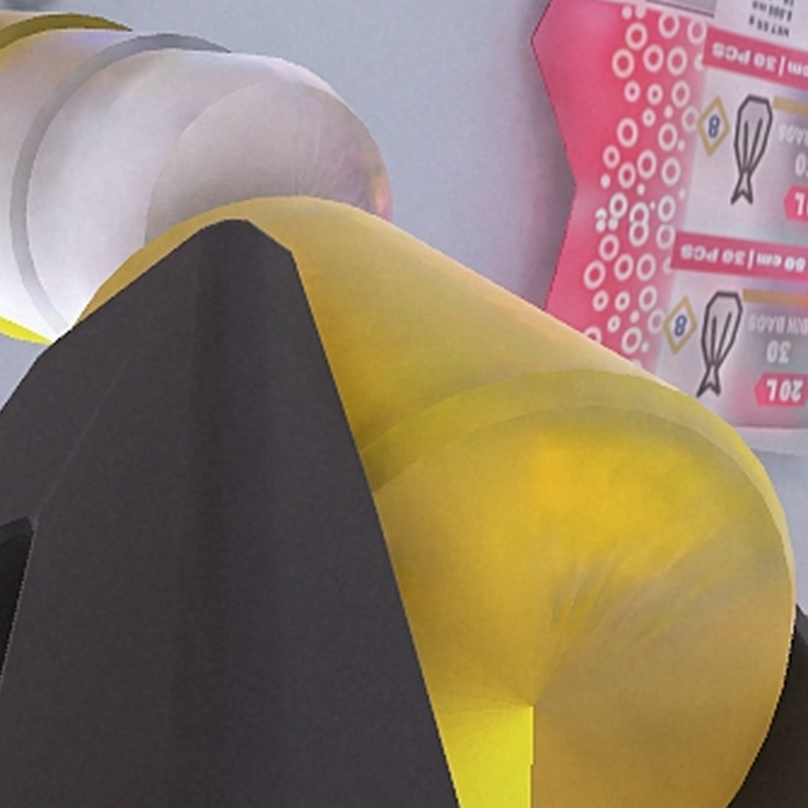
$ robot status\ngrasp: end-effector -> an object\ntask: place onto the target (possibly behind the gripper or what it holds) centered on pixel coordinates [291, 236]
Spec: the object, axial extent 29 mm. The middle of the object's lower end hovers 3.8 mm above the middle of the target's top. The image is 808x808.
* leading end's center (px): [271, 420]
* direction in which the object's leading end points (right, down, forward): [-0.37, -0.25, 0.89]
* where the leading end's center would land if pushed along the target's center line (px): [234, 404]
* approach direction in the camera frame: [-0.59, -0.15, 0.79]
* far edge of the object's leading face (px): [452, 482]
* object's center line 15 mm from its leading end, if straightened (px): [448, 498]
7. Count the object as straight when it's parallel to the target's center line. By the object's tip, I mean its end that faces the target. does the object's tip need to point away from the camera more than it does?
no
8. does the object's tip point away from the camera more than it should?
yes
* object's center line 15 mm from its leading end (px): [380, 539]
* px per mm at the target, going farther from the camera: 13.9
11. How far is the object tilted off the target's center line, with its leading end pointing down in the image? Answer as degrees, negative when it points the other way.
-10
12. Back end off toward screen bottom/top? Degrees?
Toward screen bottom, 10°
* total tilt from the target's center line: 15°
